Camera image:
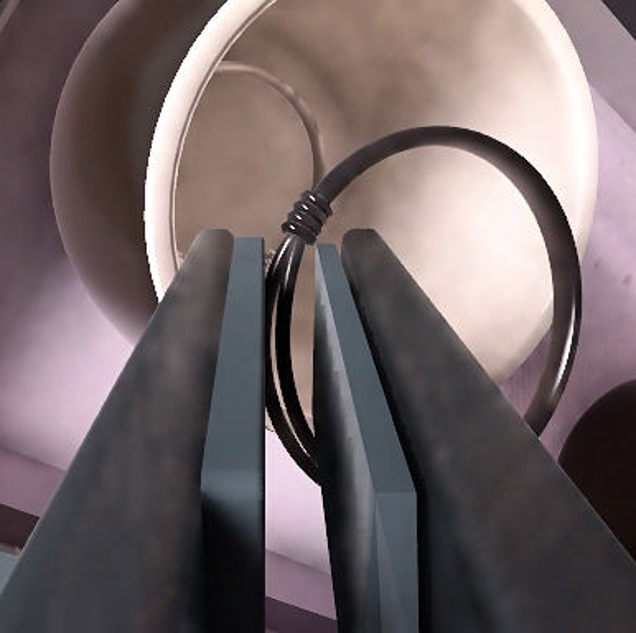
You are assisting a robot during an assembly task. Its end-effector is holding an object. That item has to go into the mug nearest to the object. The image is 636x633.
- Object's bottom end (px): [422, 326]
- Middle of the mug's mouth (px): [403, 212]
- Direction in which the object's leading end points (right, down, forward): [-0.46, -0.12, 0.88]
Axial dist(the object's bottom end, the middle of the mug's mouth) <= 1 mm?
No
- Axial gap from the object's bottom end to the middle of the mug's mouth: 15.7 mm
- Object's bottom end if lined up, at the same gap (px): [473, 230]
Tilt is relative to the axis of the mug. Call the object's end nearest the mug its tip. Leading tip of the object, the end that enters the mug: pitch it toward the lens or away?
Away
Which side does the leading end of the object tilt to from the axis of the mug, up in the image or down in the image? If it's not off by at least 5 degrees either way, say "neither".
Down
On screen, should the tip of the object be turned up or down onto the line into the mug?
up
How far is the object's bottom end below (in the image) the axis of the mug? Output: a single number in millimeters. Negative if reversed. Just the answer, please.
+12.8
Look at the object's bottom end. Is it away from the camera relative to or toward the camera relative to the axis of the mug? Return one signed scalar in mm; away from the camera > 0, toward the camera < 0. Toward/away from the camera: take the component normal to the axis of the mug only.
-1.8
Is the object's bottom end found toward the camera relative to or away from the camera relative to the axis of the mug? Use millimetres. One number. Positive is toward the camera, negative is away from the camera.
+1.8
